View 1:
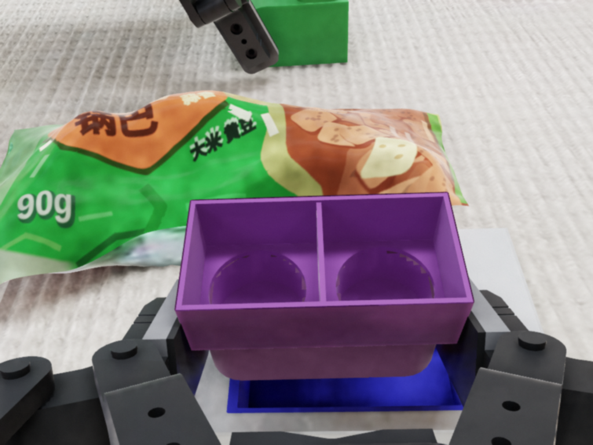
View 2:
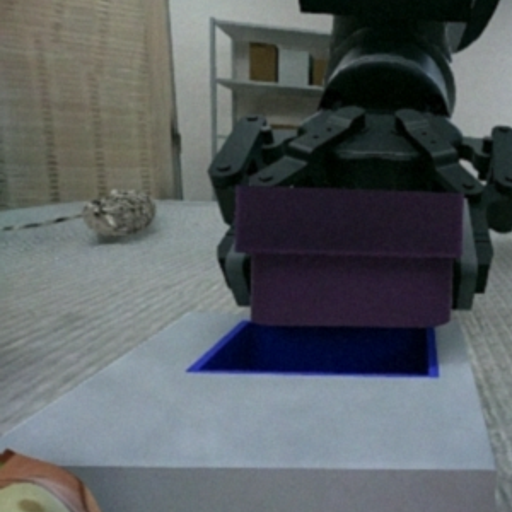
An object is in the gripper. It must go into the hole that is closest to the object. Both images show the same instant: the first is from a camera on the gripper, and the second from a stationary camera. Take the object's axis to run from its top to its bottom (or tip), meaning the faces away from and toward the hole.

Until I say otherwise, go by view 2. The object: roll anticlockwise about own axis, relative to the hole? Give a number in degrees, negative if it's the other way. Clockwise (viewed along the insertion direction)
1
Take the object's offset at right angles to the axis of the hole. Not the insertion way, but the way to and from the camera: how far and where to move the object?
2.0 mm farther from the camera
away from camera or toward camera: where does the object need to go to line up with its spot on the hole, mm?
away from camera, 2.0 mm
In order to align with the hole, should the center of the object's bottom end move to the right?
no
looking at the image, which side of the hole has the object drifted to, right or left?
right
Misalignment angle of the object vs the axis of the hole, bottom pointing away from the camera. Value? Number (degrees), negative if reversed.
-6
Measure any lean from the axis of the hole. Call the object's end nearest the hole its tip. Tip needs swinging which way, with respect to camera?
Away from the camera.
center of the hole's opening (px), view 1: [351, 354]
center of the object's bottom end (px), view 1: [321, 331]
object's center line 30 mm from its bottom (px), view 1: [321, 270]
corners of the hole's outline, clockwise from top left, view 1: [245, 310], [451, 306], [474, 405], [236, 408]
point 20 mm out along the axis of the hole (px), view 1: [352, 313]
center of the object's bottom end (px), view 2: [355, 312]
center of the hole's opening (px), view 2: [328, 345]
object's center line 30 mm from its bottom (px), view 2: [358, 218]
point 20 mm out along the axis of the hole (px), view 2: [329, 285]
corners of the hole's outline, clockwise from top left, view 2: [197, 370], [248, 321], [426, 326], [429, 375]
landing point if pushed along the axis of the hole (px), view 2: [354, 346]
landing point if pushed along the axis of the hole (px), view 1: [321, 353]
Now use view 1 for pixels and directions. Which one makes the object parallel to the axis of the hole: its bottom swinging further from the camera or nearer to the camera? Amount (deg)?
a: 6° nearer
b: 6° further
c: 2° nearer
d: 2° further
a
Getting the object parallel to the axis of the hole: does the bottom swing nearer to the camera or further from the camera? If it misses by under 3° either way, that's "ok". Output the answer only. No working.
nearer
